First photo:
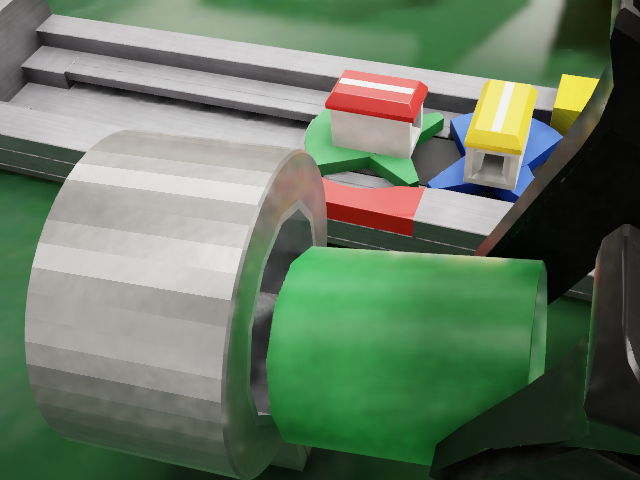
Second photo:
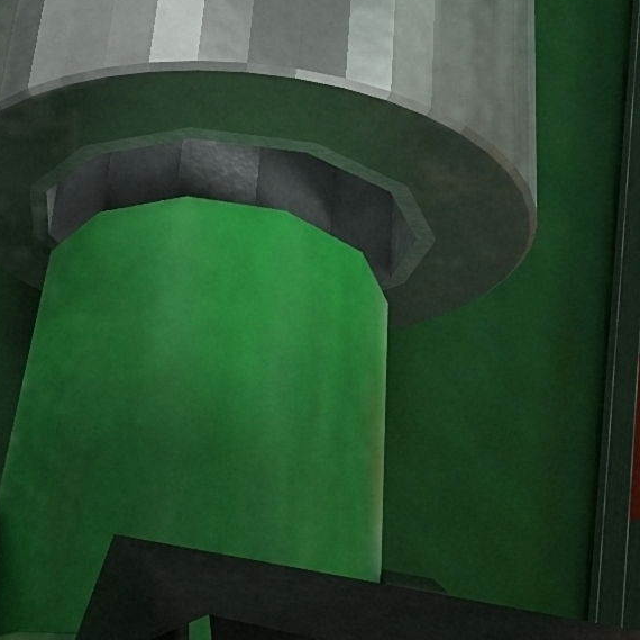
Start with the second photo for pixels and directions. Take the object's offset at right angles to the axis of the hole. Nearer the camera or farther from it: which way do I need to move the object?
Nearer the camera.
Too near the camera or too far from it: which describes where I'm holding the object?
Too far from it.
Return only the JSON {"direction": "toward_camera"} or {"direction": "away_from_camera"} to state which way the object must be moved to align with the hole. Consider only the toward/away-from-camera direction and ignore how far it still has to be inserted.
{"direction": "toward_camera"}
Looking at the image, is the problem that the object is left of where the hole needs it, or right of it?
It's left of it.
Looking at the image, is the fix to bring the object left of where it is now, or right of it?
The fix is to bring it right.
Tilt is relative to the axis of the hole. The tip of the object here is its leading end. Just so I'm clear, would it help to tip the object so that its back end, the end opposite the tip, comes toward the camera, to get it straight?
No
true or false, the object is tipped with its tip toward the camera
false
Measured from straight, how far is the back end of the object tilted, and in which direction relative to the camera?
8.7°, toward the camera
